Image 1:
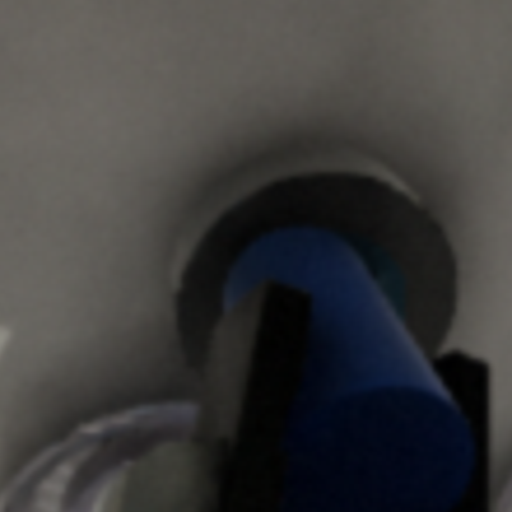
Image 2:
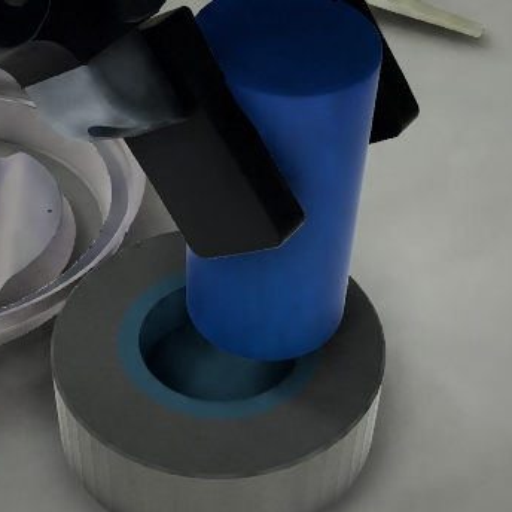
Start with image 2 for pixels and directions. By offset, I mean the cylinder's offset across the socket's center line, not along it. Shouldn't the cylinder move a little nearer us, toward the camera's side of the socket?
Yes
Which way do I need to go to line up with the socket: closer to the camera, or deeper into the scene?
Closer to the camera.
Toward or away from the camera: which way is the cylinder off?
Away from the camera
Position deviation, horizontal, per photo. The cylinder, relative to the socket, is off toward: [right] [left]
Right
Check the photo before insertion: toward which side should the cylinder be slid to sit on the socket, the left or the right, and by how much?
The left, 8.0 mm
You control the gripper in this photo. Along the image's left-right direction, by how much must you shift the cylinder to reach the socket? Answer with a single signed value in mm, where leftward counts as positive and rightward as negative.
+8.0 mm
